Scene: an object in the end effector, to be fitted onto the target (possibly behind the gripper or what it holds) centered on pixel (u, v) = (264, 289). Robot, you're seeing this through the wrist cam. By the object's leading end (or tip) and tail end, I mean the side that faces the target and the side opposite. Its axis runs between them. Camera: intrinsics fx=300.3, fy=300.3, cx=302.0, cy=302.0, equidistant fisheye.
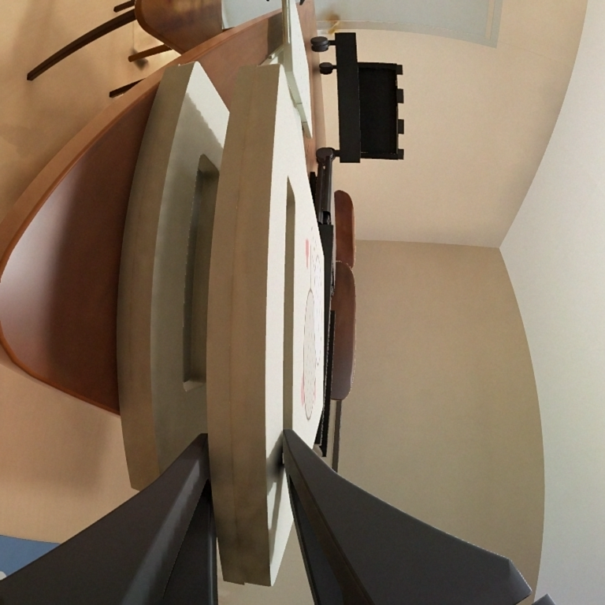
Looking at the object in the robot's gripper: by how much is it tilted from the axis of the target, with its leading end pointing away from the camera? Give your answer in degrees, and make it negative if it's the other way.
-1
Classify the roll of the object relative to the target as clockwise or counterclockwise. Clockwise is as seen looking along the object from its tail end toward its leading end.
Clockwise
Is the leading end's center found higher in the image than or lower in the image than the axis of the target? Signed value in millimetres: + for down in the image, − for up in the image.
26.5
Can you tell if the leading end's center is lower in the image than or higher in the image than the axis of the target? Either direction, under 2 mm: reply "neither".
Lower
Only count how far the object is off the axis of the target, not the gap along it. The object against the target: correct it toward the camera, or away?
away
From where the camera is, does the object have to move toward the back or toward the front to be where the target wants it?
back
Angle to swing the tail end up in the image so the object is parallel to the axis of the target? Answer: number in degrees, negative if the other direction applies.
-2
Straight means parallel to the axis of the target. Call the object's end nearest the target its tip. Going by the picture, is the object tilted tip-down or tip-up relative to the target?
tip-down
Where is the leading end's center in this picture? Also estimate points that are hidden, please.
[291, 327]
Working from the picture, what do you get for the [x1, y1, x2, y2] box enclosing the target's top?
[164, 56, 296, 502]
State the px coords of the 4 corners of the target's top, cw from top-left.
[197, 56], [296, 228], [291, 372], [164, 502]
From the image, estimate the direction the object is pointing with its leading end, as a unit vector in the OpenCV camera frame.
[-0.99, 0.00, 0.12]
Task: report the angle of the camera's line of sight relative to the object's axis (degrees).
81 degrees
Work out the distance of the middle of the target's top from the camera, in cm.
22.6 cm
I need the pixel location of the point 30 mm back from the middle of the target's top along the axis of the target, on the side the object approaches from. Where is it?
[303, 290]
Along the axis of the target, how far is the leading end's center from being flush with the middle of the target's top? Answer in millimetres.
23.5 mm
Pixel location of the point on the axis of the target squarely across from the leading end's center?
[294, 290]
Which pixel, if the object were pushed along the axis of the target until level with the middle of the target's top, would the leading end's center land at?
[258, 325]
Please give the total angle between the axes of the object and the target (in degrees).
2 degrees
